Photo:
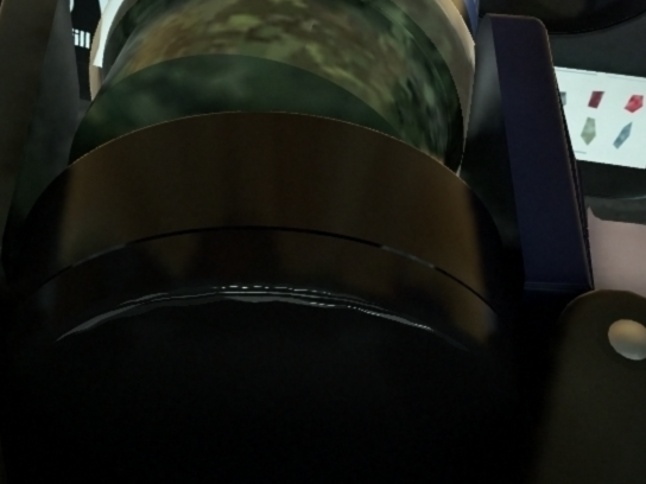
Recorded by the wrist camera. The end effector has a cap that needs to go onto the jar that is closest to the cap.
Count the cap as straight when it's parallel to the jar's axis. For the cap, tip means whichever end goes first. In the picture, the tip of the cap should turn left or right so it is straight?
right
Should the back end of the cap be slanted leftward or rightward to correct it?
It should be slanted leftward.
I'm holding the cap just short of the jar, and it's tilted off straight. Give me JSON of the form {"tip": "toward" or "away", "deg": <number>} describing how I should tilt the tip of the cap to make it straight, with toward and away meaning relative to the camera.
{"tip": "away", "deg": 5}
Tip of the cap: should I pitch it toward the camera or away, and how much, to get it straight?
Away, 5°
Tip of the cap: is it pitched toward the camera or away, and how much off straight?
Toward, 5°
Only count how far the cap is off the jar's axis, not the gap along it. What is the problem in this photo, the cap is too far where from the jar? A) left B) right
B
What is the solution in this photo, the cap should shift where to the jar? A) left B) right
A
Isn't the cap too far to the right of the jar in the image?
Yes
